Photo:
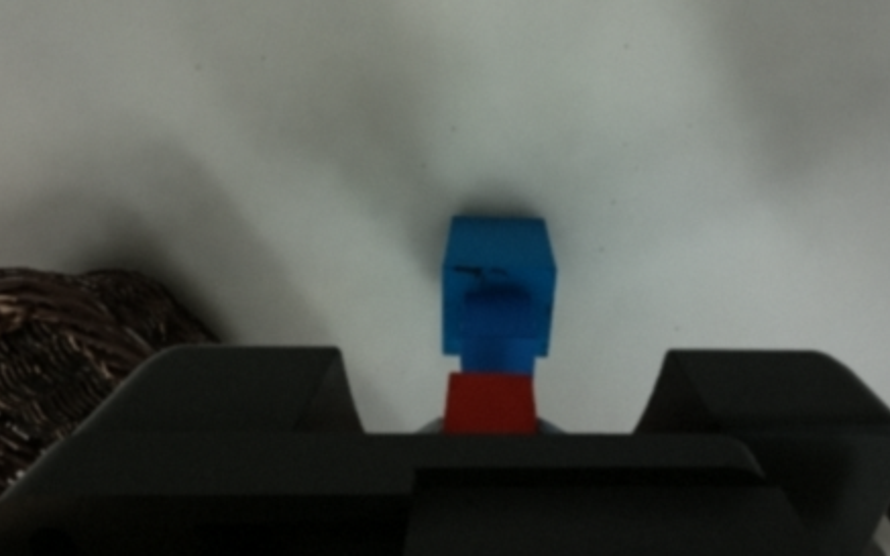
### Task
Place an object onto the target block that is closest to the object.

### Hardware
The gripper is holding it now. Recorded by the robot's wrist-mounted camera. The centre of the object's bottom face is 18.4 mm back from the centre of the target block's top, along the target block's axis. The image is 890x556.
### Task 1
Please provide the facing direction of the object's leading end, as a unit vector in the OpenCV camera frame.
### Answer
[-0.03, -0.29, 0.96]
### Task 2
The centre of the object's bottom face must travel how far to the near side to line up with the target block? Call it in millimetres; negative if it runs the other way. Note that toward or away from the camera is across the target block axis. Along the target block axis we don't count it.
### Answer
-0.3
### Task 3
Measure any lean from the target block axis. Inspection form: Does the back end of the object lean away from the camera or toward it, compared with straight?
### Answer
The back end leans 3.5° toward the camera.
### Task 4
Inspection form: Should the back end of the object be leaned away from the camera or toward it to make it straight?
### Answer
The back end should be leaned 3.5° away from the camera.
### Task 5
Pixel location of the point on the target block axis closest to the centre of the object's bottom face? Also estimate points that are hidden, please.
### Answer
(498, 406)
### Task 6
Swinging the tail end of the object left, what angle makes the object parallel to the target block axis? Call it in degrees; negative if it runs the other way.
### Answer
0.6
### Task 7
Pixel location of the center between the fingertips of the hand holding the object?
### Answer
(484, 429)
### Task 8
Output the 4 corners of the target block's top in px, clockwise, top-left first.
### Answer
(459, 336), (537, 336), (533, 396), (460, 395)
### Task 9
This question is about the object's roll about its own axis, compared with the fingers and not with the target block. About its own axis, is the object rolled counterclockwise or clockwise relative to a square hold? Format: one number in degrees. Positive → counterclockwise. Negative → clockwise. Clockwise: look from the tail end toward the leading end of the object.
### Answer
-1.7
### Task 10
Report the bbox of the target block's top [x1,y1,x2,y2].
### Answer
[459, 336, 537, 396]
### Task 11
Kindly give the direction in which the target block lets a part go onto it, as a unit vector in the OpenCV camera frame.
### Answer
[-0.02, -0.35, 0.94]
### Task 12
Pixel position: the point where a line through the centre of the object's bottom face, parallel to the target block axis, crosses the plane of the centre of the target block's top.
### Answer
(489, 366)
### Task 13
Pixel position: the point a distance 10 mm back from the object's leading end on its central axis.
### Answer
(488, 429)
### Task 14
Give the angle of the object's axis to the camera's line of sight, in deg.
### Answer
44.5 degrees
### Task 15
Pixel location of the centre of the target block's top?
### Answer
(497, 366)
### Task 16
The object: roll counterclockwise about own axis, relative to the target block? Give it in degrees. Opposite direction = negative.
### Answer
-1.9
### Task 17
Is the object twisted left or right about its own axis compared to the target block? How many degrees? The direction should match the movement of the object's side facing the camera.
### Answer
right, 1.9 degrees
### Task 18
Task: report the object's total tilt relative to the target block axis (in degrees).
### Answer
3.6 degrees
